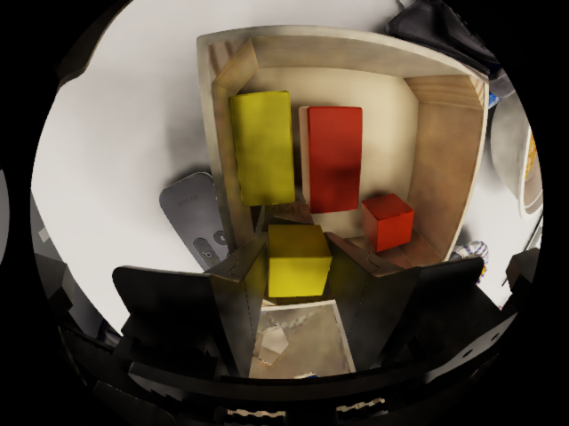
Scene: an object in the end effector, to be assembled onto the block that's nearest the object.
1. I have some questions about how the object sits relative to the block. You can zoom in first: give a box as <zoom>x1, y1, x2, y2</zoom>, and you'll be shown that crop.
<zoom>230, 210, 370, 350</zoom>
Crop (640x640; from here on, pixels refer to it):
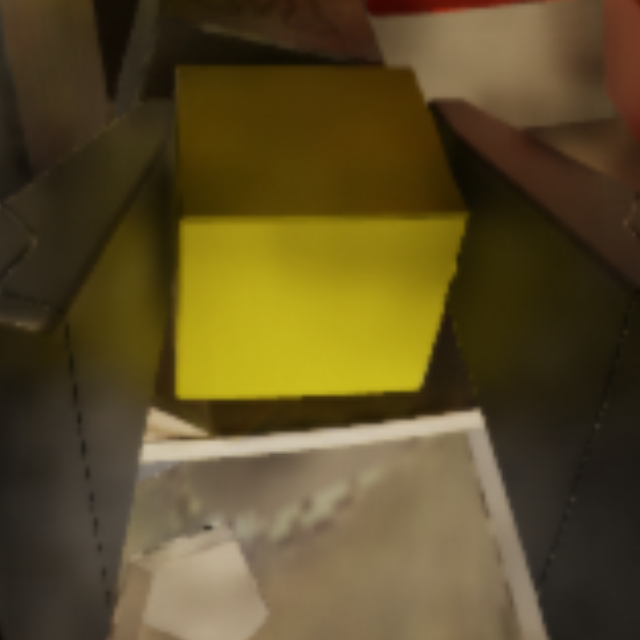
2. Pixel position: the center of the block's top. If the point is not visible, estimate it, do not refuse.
(243, 137)
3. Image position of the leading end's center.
(286, 158)
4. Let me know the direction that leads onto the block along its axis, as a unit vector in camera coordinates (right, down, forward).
[-0.07, -0.48, 0.87]
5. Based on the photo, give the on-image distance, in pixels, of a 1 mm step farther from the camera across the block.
6.3
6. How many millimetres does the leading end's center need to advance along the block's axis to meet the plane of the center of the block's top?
1.2 mm
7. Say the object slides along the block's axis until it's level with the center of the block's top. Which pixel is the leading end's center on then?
(285, 152)
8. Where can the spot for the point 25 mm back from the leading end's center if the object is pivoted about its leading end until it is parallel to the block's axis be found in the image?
(310, 298)
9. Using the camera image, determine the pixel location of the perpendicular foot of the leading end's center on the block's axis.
(244, 143)
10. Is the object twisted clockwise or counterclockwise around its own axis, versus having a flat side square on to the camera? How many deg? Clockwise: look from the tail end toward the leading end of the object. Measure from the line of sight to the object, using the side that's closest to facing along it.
Clockwise, 13 degrees
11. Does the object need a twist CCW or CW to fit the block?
It needs a 13° twist CW.
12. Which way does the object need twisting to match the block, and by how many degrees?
Clockwise, 13°
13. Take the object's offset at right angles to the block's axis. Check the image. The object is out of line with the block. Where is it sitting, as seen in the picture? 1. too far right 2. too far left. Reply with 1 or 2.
1
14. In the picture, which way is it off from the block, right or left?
right
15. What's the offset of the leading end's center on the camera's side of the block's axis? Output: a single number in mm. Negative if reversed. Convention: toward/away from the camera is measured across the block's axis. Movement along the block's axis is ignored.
-3.4
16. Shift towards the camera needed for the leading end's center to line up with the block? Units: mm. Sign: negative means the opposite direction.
3.4
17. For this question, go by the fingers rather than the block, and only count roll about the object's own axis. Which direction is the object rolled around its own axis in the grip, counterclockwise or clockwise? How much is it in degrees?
Clockwise, 3 degrees
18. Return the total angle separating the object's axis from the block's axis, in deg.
2 degrees
